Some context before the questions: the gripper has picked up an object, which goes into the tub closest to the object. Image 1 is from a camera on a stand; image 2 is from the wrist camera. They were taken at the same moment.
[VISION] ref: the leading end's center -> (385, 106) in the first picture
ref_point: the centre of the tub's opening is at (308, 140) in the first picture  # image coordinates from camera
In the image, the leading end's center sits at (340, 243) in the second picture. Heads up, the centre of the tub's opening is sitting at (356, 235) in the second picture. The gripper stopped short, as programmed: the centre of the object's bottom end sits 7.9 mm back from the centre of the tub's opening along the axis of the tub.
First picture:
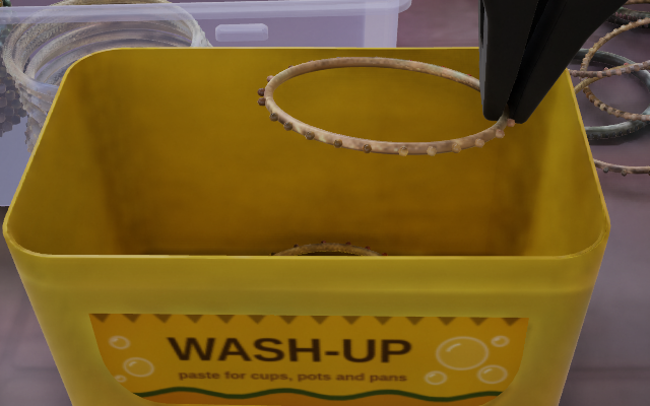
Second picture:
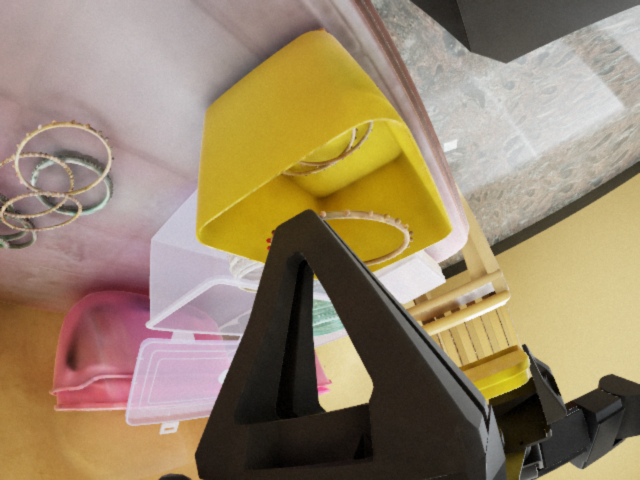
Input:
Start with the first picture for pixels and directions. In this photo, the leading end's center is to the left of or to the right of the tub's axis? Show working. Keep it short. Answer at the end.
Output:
Leading end at (385, 106), tub at (308, 140)
Gap along the axis ≈ 7.9 mm
Pushed straight in, it lands at (385, 134)
Its miss has a component of 77.3 px to the right
Scale that way ≈ 4.35 px/mm
Offset = 77.3 / 4.35 = 17.8 mm
Answer: Right
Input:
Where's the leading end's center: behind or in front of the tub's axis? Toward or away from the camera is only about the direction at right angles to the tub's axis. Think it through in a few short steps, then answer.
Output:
The first picture: leading end at (385, 106), tub at (308, 140)
The second picture: leading end at (340, 243), tub at (356, 235)
Let g be the gap along the axis, d the offset away from the first picture's camera, and s the offset to the right in the first picture
s ≈ 17.8 mm
In the first picture it looks 6.8 mm out along the axis: 0.81 g + 0.58 d - 0.03 s = 6.8
In the second picture it looks -7.2 mm across the axis (right is positive): -0.95 d - 0.32 s = -7.2
Solving: g = 7.9 mm, d = 1.6 mm
Answer: Behind
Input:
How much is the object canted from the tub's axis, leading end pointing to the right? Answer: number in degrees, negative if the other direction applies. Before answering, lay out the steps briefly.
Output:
Leading end at (385, 106)
10 mm back along its center line: (389, 64)
If it were straight, that would be at (386, 68)
The difference has a component of 4.1 px to the right
At about 4.54 px/mm, that's 4.1 / 4.54 = 0.9 mm
Its tail end leans asin(0.9 / 10) = 5° that way, so its leading end points to the left
Answer: -5
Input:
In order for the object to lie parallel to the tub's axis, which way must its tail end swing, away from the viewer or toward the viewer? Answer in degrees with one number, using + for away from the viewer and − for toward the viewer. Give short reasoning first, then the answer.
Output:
If it were straight, the object would be seen about 56° from end-on
It's seen about 69° from end-on
Its tail end leans 69 - 56 = 13° away from the viewer, so its leading end points toward the viewer
Answer: -13
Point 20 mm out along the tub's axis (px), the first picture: (304, 65)
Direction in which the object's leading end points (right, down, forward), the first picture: [-0.06, 0.89, 0.45]
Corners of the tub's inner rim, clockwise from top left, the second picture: (186, 238), (392, 105), (453, 233), (341, 285)
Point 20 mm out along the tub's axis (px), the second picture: (370, 275)
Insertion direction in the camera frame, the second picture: [-0.26, -0.87, 0.42]
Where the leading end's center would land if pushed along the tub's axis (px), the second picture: (334, 226)
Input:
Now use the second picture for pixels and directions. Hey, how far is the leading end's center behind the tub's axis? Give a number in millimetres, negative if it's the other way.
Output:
-16.1
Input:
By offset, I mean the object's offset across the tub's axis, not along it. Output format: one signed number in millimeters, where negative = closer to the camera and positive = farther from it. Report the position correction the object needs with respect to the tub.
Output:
16.1
